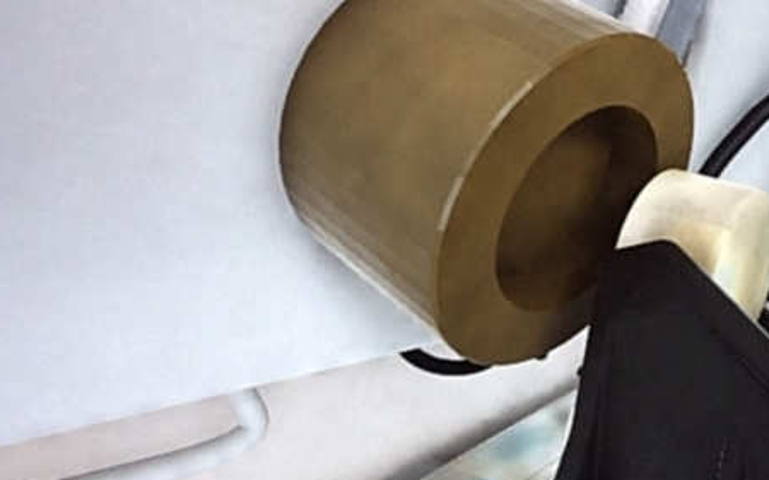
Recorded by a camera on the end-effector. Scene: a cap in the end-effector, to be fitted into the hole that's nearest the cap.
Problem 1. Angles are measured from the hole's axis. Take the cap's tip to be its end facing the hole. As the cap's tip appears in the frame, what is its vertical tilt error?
Tip tilted down
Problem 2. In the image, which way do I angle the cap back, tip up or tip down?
Tip up
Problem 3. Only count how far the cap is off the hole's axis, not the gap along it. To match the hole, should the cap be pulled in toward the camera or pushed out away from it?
Pulled in
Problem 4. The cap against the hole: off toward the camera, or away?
away
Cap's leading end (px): (655, 255)
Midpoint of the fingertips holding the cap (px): (690, 279)
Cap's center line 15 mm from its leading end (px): (735, 279)
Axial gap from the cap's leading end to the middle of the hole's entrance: 0.0054 m
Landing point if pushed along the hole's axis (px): (631, 240)
